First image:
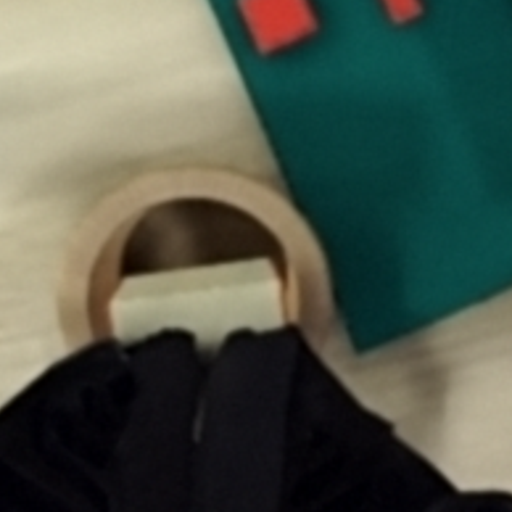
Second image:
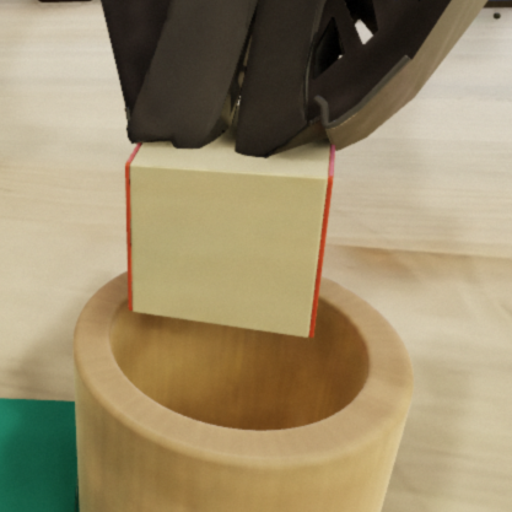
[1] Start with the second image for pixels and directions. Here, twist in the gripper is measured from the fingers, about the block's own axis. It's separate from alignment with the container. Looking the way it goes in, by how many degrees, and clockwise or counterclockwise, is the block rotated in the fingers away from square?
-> It's rotated 10° counterclockwise away from square.

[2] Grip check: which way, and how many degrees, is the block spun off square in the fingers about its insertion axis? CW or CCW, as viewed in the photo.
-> CCW 10°

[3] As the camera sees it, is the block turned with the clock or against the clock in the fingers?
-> against

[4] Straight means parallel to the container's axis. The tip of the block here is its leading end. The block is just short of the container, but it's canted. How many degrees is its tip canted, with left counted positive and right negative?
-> -2°

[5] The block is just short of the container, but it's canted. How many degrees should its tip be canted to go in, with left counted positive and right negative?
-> +2°

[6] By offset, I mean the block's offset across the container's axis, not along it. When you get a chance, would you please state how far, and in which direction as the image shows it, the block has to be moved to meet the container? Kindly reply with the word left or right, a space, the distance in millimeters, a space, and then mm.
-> right 1.9 mm

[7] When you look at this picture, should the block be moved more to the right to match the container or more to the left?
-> right

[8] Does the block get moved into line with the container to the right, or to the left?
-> right

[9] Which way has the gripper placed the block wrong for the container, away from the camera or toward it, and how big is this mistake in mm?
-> Away from the camera, 6.3 mm.

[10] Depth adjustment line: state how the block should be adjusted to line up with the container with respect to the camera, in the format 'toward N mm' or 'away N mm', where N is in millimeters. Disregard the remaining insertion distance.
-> toward 6.3 mm

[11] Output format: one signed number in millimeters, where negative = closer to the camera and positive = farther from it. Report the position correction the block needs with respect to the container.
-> -6.3

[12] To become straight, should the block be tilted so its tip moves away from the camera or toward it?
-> It should be tilted so its tip moves away from the camera.

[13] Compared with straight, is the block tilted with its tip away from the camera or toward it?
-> It's tilted with its tip toward the camera.
